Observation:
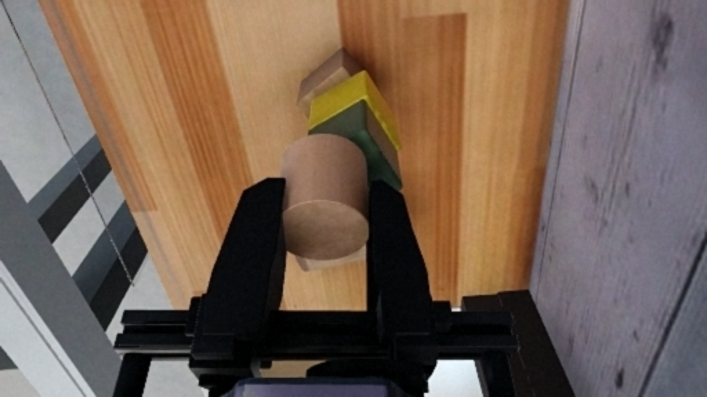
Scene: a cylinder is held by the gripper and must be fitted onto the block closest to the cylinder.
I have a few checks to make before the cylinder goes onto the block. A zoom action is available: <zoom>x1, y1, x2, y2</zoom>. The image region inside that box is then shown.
<zoom>150, 40, 440, 330</zoom>
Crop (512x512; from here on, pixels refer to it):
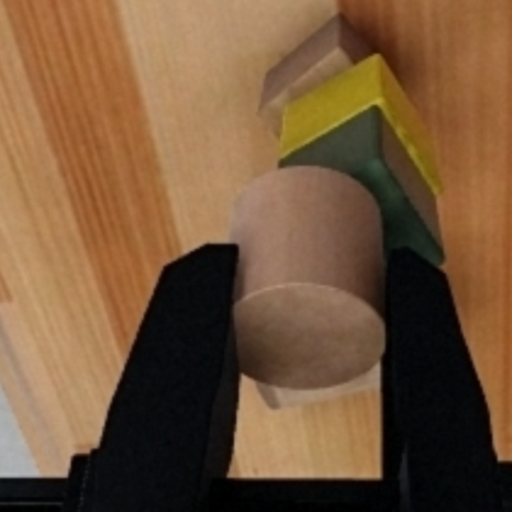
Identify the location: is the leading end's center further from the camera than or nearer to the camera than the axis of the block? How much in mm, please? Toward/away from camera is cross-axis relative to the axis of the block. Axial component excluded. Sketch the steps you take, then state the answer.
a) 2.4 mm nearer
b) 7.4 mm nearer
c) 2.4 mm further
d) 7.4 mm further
Leading end at (306, 223), block at (358, 244)
Gap along the axis ≈ 4.7 mm
Pushed straight on, it lands at (307, 210)
Its miss has a component of 32.4 px nearer to the camera
Scale that way ≈ 4.36 px/mm
Offset = 32.4 / 4.36 = 7.4 mm
Final answer: b
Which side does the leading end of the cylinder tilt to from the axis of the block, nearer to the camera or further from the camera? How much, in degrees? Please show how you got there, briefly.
If it were straight, the cylinder would be seen about 31° from end-on
It's seen about 44° from end-on
Its back end leans 44 - 31 = 13° further from the camera, so its leading end points nearer to the camera
Final answer: 13° nearer
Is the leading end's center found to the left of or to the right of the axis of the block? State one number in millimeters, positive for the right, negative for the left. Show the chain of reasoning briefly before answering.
Leading end at (306, 223), block at (358, 244)
Gap along the axis ≈ 4.7 mm
Pushed straight on, it lands at (307, 210)
Its miss has a component of 52.0 px to the left
Scale that way ≈ 5.08 px/mm
Offset = 52.0 / 5.08 = 10.2 mm
Final answer: -10.2
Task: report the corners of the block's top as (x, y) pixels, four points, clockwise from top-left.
(263, 222), (380, 158), (449, 265), (339, 319)
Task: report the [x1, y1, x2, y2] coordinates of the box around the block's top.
[263, 158, 449, 319]
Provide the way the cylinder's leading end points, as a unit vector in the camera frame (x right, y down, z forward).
[-0.02, -0.74, 0.67]
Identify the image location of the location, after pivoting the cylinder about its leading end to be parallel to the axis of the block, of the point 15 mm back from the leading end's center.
(302, 266)
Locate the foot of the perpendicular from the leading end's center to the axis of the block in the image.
(358, 257)
